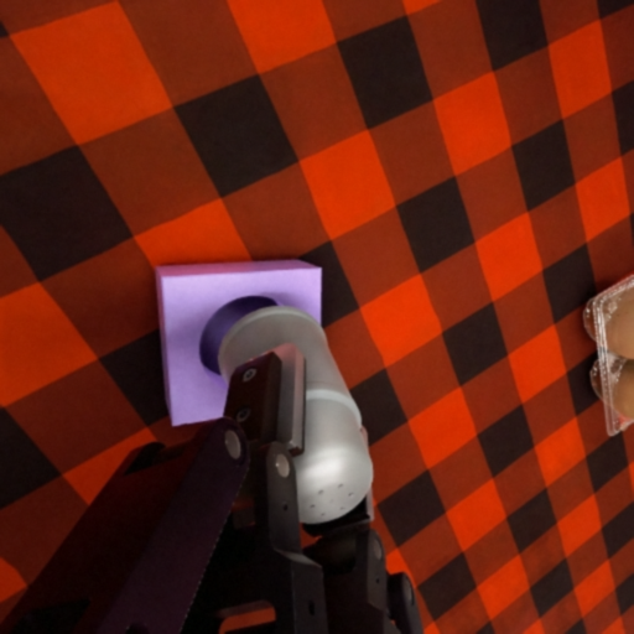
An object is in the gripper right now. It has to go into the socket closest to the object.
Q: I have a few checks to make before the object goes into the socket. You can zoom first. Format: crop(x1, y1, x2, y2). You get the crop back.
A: crop(40, 230, 390, 580)
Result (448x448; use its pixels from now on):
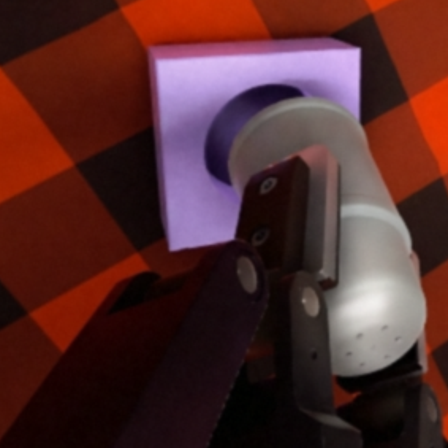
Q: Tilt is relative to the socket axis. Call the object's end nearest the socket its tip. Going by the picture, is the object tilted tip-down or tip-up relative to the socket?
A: tip-up
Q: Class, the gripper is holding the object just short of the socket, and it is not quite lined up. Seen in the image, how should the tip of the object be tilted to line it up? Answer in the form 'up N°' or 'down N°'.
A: down 16°
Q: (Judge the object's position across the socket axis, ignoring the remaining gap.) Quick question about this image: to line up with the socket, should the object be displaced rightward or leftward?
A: It should be displaced leftward.
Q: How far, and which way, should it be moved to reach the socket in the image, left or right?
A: 4 mm left
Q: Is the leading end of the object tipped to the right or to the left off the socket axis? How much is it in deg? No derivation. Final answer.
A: Right, 5°
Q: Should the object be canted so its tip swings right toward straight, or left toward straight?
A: Left
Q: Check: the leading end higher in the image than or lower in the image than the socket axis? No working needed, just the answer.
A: Higher
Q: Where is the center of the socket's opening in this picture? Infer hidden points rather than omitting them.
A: (271, 148)
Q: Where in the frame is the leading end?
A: (298, 156)
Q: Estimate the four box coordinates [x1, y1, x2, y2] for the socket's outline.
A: [204, 83, 333, 209]
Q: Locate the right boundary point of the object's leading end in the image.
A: (364, 151)
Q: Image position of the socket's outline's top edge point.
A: (269, 83)
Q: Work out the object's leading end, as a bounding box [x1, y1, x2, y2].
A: [228, 95, 365, 211]
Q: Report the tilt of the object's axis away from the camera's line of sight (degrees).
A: 36°
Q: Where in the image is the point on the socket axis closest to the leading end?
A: (285, 164)
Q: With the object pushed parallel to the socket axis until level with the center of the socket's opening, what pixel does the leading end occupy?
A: (283, 141)
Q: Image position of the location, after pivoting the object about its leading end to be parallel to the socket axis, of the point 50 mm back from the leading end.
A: (363, 220)
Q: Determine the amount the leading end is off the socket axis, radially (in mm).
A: 5 mm
